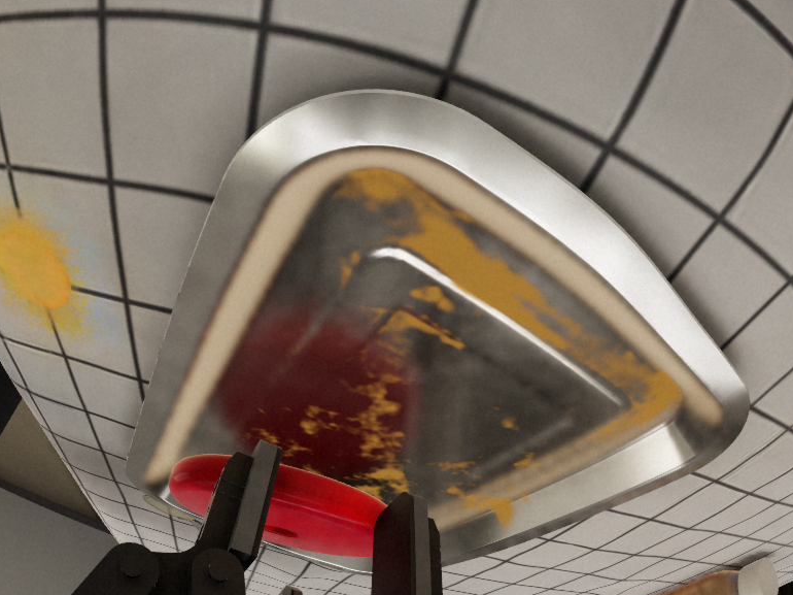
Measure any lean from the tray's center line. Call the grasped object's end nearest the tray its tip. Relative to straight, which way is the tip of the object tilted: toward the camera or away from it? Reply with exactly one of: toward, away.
toward

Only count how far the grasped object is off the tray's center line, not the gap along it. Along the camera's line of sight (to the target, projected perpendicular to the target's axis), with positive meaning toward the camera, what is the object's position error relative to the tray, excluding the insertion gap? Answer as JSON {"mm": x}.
{"mm": -14}

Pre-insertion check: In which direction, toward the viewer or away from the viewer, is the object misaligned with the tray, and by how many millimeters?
Away from the viewer, 14 mm

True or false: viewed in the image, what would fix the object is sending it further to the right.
True
